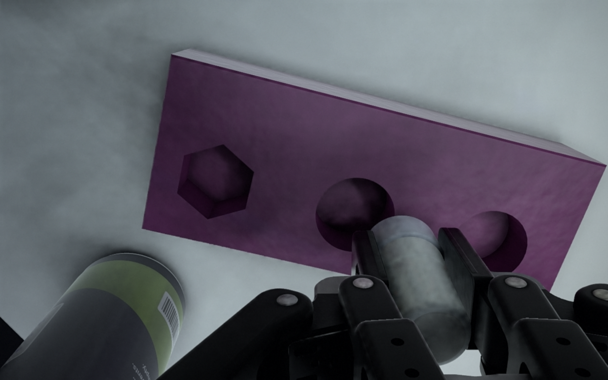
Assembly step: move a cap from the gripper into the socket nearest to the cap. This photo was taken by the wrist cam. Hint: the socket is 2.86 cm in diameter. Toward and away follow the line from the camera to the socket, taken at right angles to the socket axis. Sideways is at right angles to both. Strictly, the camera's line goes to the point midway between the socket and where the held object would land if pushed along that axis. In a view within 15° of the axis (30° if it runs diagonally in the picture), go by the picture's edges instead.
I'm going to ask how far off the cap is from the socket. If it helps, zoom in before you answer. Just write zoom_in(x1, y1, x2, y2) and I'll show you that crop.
zoom_in(280, 130, 520, 370)
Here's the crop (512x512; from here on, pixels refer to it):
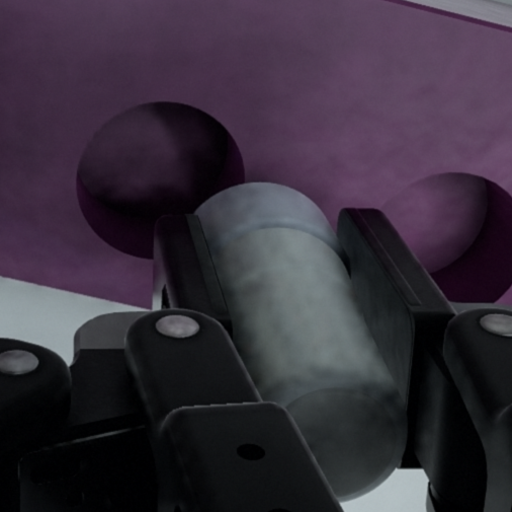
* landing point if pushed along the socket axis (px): (240, 219)
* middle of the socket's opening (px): (160, 182)
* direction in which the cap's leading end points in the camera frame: [0.00, -0.32, 0.95]
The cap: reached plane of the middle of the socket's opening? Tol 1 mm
no
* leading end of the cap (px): (254, 253)
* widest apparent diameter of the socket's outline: 170 px
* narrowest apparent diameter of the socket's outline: 156 px
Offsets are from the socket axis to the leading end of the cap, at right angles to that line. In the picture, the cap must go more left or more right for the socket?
More left
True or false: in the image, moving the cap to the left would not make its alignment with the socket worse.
True
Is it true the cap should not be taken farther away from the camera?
Yes
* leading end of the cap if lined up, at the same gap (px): (169, 214)
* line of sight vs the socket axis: 22°
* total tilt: 1°
